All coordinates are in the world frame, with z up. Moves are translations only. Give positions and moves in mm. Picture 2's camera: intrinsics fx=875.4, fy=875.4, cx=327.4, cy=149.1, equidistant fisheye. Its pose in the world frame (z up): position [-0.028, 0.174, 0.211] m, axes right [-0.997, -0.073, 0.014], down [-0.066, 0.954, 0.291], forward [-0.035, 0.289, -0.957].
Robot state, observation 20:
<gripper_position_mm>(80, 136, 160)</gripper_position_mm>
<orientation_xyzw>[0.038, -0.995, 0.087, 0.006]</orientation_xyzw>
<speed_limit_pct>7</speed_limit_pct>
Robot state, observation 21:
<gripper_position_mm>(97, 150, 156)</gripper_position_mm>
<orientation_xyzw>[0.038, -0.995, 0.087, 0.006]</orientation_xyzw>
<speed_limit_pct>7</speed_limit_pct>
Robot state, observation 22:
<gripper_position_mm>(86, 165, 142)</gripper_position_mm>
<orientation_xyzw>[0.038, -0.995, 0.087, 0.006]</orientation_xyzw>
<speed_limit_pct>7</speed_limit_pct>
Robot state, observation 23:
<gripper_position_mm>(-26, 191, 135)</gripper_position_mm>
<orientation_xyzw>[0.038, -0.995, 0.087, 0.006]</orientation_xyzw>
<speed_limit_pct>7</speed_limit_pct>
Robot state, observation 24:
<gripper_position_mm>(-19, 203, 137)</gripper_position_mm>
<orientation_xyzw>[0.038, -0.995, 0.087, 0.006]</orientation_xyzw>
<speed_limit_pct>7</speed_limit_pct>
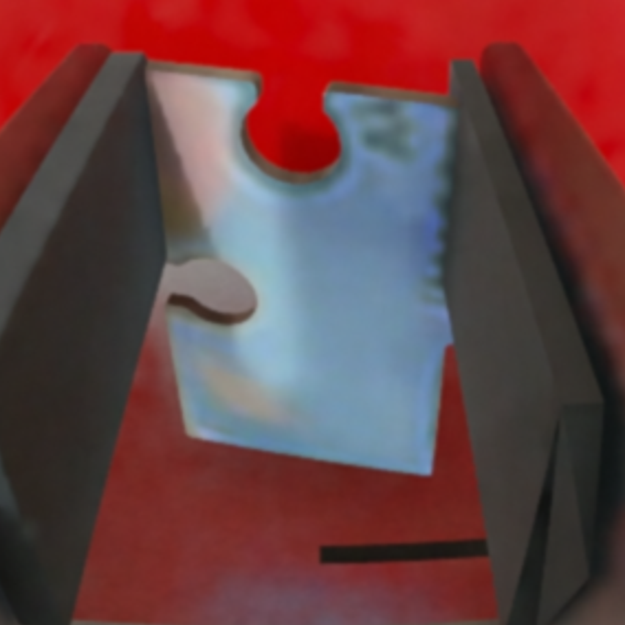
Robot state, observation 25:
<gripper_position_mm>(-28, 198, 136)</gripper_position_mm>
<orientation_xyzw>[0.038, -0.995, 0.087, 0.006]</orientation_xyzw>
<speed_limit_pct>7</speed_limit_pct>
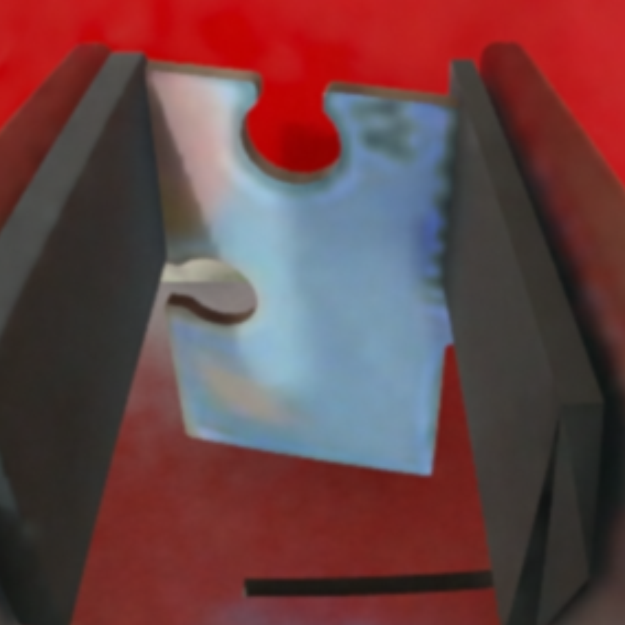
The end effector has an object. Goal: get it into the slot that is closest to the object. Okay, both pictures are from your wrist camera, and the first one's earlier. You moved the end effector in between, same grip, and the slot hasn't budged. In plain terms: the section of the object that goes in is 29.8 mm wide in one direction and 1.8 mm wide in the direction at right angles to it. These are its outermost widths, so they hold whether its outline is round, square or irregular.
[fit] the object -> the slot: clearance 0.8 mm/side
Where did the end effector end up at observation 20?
(80, 136, 160)
